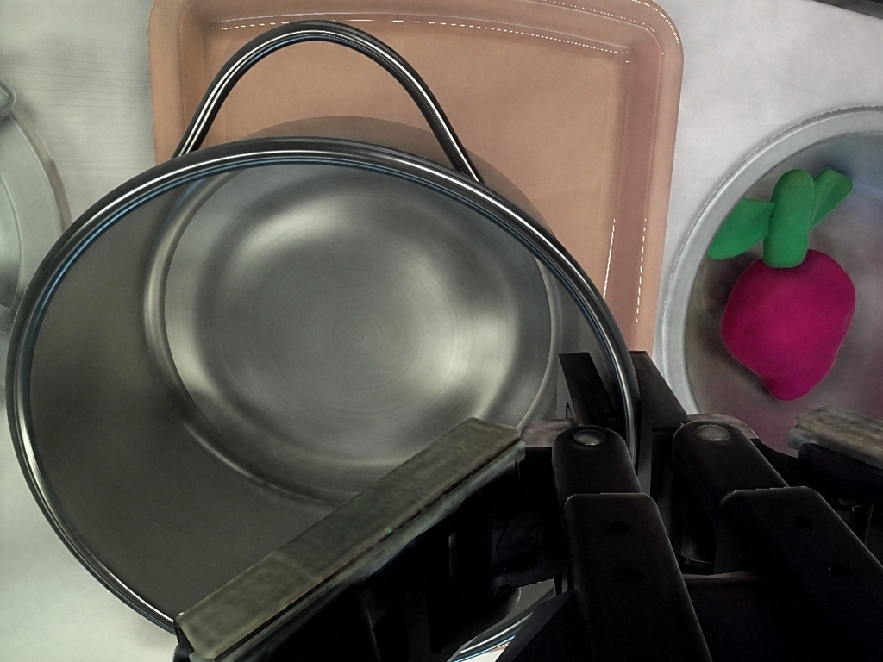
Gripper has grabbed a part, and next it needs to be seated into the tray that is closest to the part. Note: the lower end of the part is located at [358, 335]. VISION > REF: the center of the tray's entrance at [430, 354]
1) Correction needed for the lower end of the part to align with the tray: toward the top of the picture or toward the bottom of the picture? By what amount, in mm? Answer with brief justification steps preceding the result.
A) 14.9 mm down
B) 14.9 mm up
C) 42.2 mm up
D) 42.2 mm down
Leading end at [358, 335], tray at [430, 354]
Gap along the axis ≈ 25.2 mm
Pushed straight in, it lands at [344, 312]
Its miss has a component of 48.3 px toward the top of the picture
Scale that way ≈ 3.25 px/mm
Offset = 48.3 / 3.25 = 14.9 mm
=> A

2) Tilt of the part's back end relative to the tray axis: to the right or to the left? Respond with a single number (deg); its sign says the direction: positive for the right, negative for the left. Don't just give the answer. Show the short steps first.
Leading end at [358, 335]
50 mm back along its center line: [325, 445]
If it were straight, that would be at [397, 402]
The difference has a component of 71.2 px to the left
At about 5.01 px/mm, that's 71.2 / 5.01 = 14.2 mm
Its back end leans asin(14.2 / 50) = 16° that way, so its leading end points to the right
=> -16

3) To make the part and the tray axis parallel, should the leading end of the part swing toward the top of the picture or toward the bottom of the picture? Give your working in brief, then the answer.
Leading end at [358, 335]
50 mm back along its center line: [325, 445]
If it were straight, that would be at [397, 402]
The difference has a component of 41.6 px toward the bottom of the picture
At about 4.67 px/mm, that's 41.6 / 4.67 = 8.9 mm
Its back end leans asin(8.9 / 50) = 10° that way, so its leading end points toward the top of the picture
=> down
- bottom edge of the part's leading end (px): [368, 502]
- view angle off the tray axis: 22°
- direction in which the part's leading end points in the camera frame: [0.03, -0.44, 0.90]
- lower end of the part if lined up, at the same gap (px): [452, 381]
